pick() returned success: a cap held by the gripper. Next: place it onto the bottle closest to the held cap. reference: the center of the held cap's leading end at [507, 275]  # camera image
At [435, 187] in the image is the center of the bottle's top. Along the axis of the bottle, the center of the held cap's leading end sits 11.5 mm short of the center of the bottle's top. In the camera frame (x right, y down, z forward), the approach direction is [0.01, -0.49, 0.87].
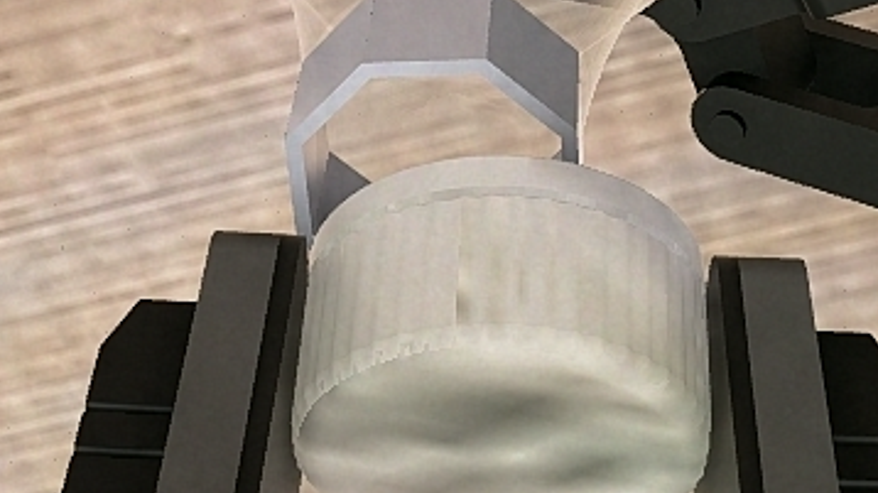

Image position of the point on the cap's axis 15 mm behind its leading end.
[501, 440]

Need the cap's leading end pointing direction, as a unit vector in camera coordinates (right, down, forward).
[0.02, -0.75, 0.66]

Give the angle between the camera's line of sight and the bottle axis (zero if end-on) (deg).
34°

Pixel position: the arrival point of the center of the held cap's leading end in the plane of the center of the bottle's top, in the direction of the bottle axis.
[511, 194]

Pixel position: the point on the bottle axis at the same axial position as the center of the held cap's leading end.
[426, 267]

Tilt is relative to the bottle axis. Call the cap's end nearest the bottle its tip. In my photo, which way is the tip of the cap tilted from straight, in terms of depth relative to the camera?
Toward the camera

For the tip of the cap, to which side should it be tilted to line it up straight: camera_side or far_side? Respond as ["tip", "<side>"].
["tip", "far_side"]
